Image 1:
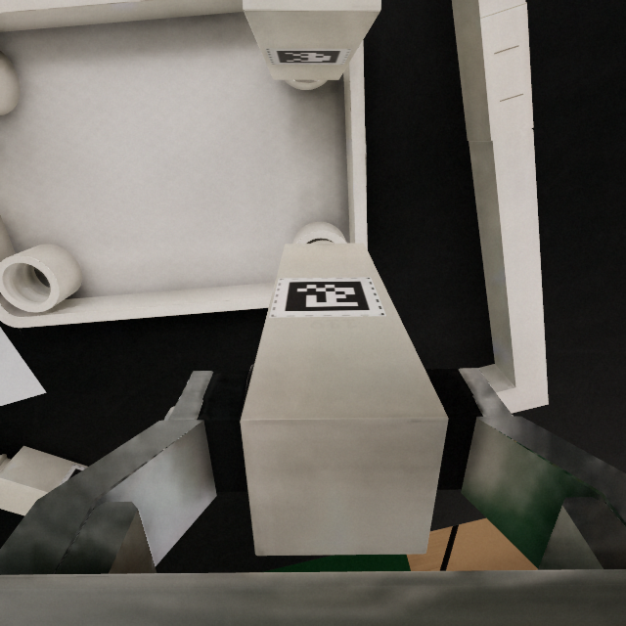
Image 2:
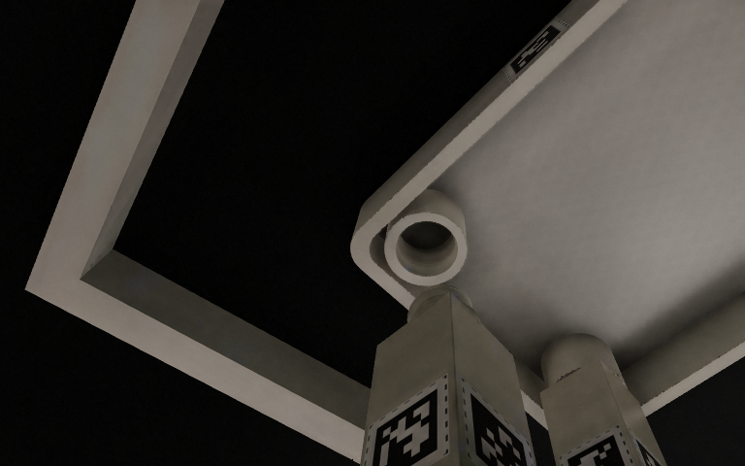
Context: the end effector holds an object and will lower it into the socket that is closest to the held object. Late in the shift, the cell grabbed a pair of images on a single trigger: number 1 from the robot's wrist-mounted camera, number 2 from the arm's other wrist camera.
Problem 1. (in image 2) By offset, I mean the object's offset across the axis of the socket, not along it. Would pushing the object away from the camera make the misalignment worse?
Yes

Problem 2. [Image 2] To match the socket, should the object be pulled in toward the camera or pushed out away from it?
Pulled in

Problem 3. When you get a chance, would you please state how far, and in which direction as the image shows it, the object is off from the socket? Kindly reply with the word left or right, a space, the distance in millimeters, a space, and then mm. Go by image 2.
right 6 mm

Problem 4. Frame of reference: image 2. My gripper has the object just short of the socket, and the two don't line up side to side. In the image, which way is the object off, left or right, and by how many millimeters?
Right, 6 mm

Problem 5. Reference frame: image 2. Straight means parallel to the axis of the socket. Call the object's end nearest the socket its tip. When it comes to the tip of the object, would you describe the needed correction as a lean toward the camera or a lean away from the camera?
Toward

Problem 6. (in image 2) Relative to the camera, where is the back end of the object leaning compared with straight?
Toward the camera
